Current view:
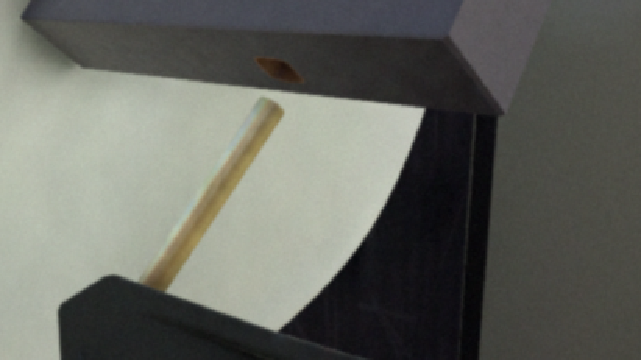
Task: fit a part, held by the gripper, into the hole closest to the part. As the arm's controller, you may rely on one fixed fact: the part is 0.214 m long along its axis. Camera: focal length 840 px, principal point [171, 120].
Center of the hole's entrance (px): [279, 70]
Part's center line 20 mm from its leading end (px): [211, 197]
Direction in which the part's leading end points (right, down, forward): [0.56, -0.81, 0.16]
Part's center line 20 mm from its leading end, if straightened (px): [224, 203]
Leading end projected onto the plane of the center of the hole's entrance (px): [286, 77]
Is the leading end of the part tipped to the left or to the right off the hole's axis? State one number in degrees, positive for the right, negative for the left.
7
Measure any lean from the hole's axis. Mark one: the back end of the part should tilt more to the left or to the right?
right
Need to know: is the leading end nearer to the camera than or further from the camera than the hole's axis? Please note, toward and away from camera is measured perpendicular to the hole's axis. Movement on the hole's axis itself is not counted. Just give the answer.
Further
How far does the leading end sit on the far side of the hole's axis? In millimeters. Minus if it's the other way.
1.9
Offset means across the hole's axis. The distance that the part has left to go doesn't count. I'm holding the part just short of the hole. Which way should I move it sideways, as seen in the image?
Left.
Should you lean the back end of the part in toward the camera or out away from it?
toward
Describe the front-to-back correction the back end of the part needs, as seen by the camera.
Leaning toward the camera
